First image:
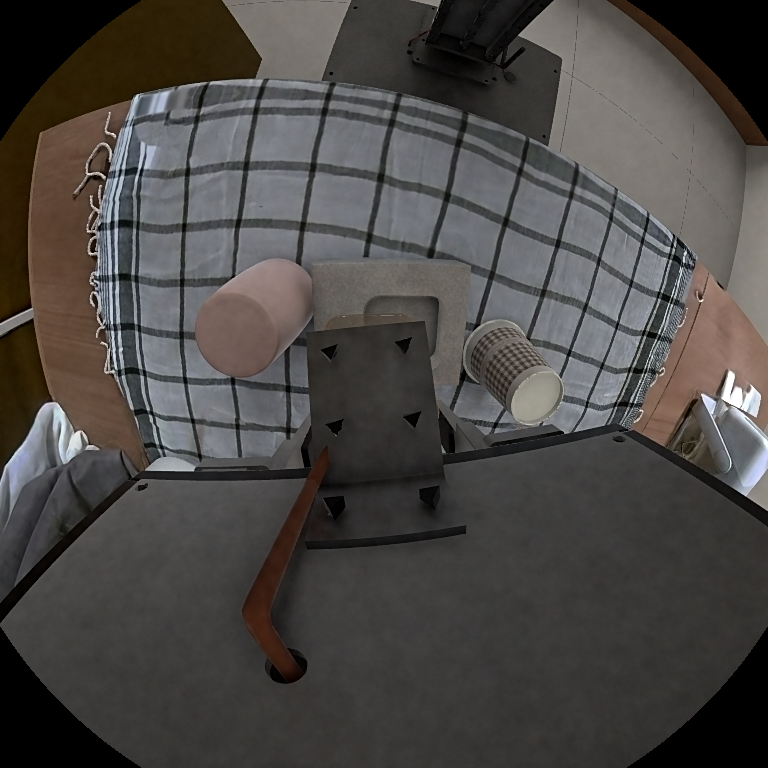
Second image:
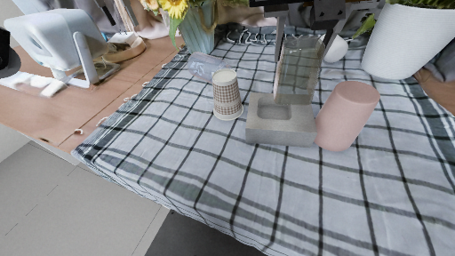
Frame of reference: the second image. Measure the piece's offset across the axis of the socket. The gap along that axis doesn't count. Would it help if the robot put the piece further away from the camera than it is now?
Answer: No
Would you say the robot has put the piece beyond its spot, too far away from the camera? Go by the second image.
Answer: Yes
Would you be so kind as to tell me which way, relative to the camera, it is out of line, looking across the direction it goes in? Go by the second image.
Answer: Away from the camera
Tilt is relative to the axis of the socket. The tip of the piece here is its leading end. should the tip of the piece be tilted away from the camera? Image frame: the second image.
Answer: yes
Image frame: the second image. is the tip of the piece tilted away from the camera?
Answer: no
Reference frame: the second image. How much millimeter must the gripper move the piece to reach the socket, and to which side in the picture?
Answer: 26.5 mm to the left
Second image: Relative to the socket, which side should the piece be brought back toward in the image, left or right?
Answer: Left
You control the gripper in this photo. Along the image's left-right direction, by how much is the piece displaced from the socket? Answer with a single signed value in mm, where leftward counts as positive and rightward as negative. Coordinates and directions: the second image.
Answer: -26.5 mm
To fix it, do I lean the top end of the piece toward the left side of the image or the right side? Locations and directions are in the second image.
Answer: Right side
